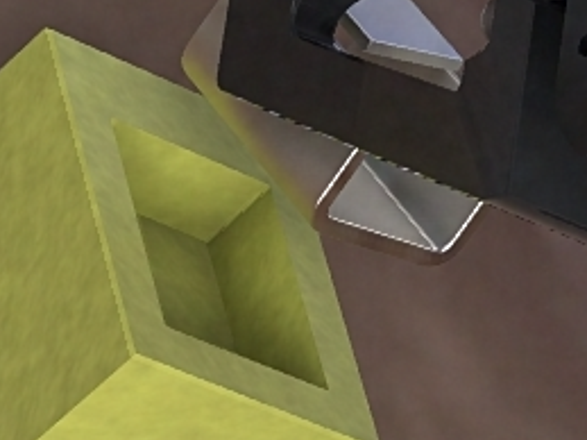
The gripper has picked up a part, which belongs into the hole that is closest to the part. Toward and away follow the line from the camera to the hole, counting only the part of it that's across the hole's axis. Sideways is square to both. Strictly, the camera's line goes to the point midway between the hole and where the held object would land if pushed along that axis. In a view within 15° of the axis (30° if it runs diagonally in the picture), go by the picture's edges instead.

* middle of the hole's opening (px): [219, 253]
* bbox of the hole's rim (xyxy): [109, 116, 329, 391]
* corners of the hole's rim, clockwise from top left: [109, 116], [269, 185], [329, 391], [165, 326]
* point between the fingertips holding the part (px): [364, 91]
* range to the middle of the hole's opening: 64.0 cm
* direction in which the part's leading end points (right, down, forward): [-0.56, 0.77, 0.29]
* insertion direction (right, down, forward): [-0.66, 0.58, 0.48]
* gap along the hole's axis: 16.5 mm
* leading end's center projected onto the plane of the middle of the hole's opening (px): [215, 251]
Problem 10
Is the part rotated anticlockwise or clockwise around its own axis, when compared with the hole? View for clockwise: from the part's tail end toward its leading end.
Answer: anticlockwise
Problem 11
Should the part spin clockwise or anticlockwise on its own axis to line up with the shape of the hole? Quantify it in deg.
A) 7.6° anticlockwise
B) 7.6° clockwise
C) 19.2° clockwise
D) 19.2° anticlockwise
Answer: B
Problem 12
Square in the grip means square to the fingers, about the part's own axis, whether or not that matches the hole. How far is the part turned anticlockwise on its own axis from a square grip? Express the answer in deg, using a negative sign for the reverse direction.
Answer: 6.9
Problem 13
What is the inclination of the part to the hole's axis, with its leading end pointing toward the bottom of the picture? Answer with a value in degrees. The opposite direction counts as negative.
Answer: 12.3
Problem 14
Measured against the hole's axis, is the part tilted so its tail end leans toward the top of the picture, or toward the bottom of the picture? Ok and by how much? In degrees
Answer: up, 12.3°
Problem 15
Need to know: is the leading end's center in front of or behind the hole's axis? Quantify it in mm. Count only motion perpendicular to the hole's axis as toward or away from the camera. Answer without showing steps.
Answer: in front, 0.3 mm
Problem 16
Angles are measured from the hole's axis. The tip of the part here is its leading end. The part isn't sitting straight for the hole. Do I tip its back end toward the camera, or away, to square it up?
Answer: Toward
